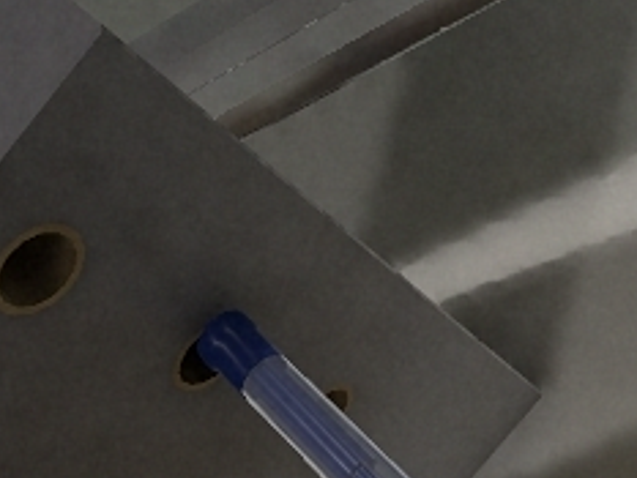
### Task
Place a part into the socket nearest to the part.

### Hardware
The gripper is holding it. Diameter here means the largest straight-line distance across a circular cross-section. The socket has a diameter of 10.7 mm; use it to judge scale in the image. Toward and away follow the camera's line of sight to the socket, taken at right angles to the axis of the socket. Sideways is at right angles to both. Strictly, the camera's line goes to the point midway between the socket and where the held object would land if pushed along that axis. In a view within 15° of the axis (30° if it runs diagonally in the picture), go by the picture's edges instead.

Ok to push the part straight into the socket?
Not yet. Move the part 3.5 mm left and 3.3 mm away from the camera. Then slide it straight in.
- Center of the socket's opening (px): (209, 355)
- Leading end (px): (222, 334)
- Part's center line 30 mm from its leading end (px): (360, 473)
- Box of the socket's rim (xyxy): [179, 326, 237, 384]
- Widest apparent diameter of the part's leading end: 61 px
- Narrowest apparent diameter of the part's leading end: 34 px
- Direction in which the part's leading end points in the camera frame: [-0.58, -0.55, 0.60]
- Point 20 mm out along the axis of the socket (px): (295, 444)
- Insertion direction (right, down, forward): [-0.59, -0.55, 0.59]
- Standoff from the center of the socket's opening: 1.2 mm
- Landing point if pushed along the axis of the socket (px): (217, 329)
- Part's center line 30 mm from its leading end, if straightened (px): (362, 473)
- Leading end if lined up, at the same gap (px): (213, 360)
